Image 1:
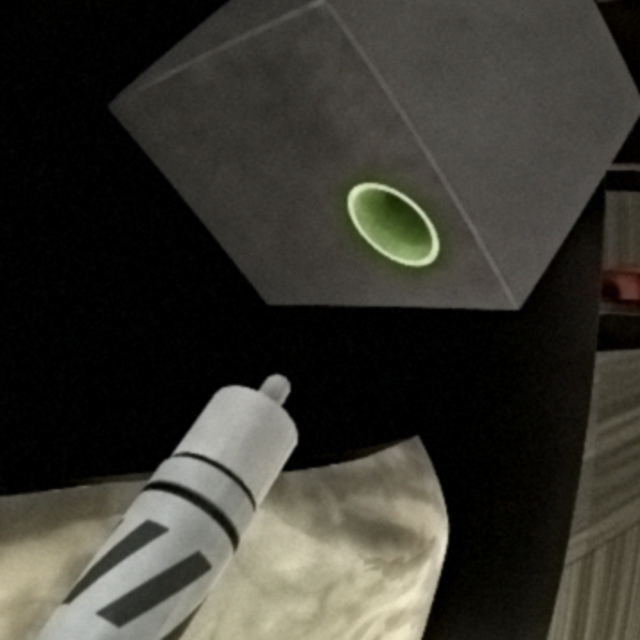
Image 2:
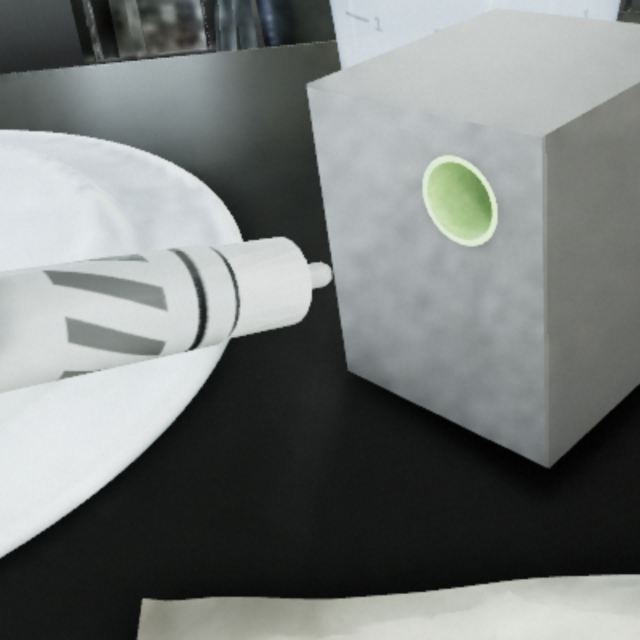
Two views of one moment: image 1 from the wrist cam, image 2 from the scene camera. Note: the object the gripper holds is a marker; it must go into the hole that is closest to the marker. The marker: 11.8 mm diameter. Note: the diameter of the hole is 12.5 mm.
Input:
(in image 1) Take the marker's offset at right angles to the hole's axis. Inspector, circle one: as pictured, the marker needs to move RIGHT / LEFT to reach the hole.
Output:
Left
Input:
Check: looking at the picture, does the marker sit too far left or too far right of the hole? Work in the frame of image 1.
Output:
Too far right
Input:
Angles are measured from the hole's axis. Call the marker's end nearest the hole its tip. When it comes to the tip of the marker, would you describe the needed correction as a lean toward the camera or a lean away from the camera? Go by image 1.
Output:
Toward
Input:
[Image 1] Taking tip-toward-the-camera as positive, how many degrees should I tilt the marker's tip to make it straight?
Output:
16 degrees
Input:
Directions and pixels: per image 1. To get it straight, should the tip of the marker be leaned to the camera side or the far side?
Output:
Lean it 16° to the camera side.
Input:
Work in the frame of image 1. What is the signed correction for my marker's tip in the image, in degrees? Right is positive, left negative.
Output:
5°
